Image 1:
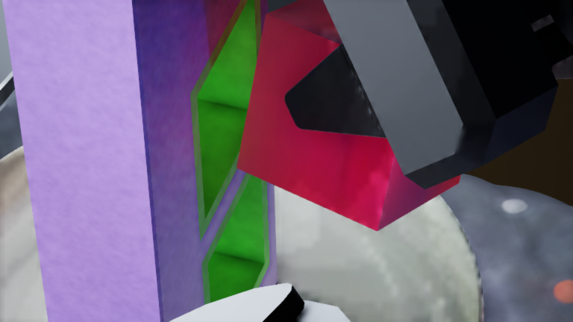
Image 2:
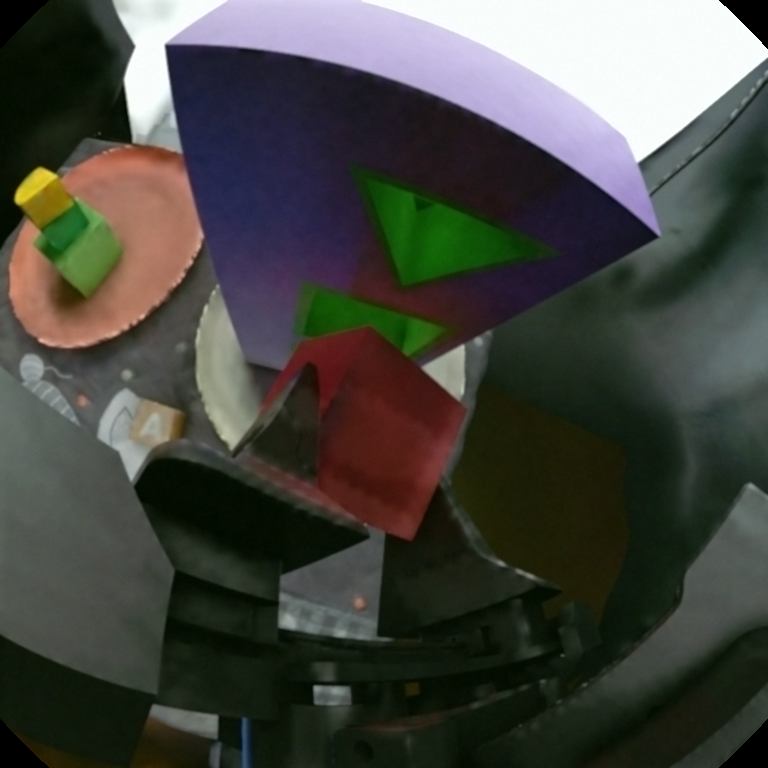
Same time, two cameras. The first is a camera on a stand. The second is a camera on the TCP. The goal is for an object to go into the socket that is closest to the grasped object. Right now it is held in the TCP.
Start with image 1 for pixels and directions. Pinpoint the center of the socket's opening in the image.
(229,104)
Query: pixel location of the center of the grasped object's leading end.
(295,71)
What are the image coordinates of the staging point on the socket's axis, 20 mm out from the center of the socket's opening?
(291,117)
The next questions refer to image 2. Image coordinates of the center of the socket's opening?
(365,331)
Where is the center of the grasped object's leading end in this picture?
(379,372)
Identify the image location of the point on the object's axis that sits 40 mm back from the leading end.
(329,470)
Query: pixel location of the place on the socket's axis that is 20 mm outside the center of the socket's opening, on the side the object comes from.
(356,377)
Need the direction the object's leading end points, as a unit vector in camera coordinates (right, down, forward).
[0.42, -0.85, 0.30]
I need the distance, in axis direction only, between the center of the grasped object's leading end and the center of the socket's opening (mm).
19.5 mm
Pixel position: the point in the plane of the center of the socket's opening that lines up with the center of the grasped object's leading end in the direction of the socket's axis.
(388,324)
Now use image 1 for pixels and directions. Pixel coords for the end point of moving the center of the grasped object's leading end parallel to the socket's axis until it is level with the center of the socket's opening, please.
(233,58)
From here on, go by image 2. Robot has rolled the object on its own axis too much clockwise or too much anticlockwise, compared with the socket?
clockwise
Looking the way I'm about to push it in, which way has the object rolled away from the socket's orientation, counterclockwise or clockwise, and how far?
Clockwise, 22°.
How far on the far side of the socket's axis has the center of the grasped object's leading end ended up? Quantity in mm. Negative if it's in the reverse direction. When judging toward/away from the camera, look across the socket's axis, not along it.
-12.6
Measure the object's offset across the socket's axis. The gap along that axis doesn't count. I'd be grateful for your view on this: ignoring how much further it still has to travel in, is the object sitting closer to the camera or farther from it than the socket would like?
closer
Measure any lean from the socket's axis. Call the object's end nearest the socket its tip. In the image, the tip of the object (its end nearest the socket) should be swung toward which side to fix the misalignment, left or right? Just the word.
left
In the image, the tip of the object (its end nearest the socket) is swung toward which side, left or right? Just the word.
right
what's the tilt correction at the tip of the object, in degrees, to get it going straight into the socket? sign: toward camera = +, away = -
+4°
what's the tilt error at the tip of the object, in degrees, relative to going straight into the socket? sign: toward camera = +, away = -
-4°
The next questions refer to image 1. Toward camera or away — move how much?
5.9 mm away from the camera.
